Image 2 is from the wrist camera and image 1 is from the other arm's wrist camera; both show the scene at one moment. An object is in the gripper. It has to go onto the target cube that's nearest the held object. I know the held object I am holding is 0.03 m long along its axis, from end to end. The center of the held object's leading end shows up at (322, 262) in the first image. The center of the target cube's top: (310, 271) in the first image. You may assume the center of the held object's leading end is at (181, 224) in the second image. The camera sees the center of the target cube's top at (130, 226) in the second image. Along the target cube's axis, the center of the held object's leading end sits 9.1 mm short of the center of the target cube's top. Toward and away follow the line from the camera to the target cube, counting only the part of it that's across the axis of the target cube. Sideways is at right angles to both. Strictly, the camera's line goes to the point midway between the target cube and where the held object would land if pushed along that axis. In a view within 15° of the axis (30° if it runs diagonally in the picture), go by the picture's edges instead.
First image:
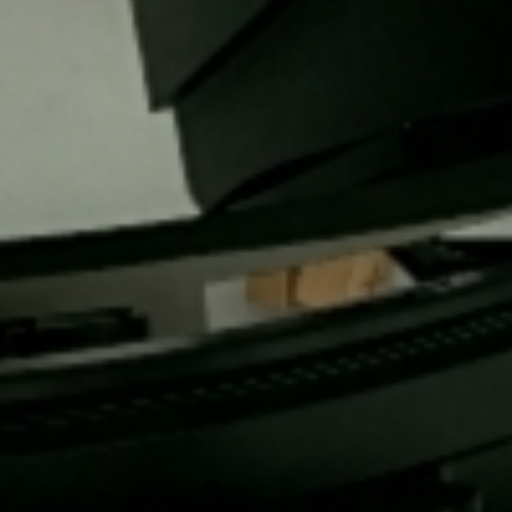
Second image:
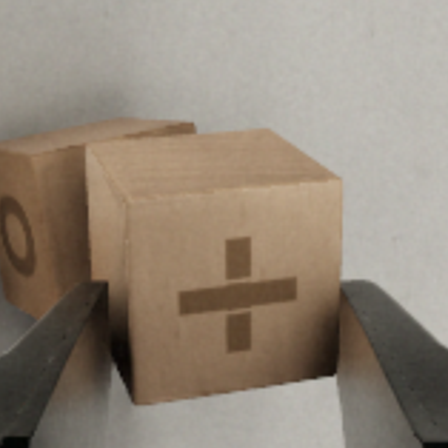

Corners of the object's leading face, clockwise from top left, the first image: (307, 236), (350, 227), (336, 288), (293, 298)
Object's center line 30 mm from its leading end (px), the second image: (238, 295)
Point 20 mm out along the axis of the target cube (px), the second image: (188, 243)
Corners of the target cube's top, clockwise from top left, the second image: (30, 154), (197, 119), (222, 291), (62, 338)
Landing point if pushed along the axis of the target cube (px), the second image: (155, 218)
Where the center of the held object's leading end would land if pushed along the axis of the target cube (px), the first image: (309, 261)

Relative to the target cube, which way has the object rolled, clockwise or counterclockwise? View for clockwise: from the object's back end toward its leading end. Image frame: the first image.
Clockwise

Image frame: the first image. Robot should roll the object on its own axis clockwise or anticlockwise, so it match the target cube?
anticlockwise

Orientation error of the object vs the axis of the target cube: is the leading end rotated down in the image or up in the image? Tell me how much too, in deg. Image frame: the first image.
Up, 12°

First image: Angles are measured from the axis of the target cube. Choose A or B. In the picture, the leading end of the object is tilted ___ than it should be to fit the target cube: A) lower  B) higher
B

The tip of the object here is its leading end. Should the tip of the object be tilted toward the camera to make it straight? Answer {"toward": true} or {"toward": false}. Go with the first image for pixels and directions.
{"toward": false}

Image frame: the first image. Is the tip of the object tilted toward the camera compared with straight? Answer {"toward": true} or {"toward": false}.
{"toward": true}

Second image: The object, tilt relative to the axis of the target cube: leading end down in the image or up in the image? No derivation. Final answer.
Up

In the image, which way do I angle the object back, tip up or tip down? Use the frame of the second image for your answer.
Tip down

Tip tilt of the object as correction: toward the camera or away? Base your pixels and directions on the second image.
As correction, the tip should be tilted 10° toward the camera.

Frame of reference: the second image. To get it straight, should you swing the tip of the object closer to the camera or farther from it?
closer
